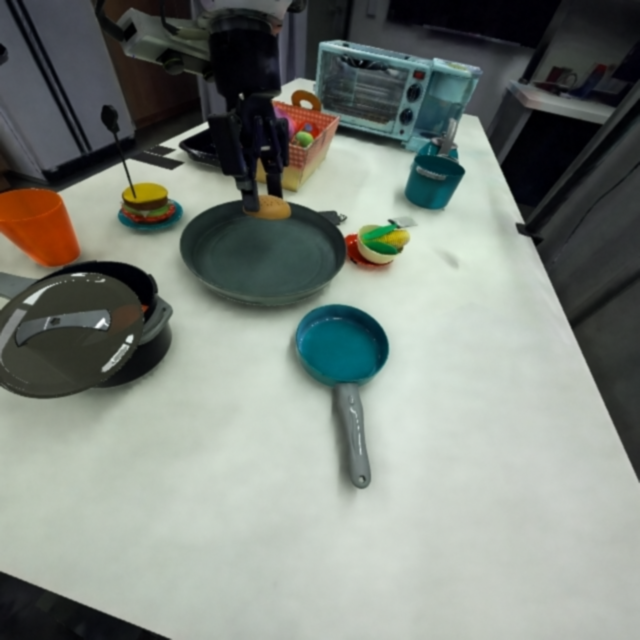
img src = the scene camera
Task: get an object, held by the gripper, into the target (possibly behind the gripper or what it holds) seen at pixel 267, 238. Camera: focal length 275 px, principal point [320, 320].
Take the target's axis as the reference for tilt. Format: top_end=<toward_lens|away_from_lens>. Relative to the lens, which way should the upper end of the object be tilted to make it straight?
top_end=toward_lens
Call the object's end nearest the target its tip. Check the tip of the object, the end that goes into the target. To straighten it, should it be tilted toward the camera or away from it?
Away from it
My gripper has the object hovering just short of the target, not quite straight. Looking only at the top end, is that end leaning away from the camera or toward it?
Away from the camera.
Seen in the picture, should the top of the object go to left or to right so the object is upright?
left
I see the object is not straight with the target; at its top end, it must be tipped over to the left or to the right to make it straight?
It must be tipped to the left.
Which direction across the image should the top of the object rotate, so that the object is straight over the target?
Left
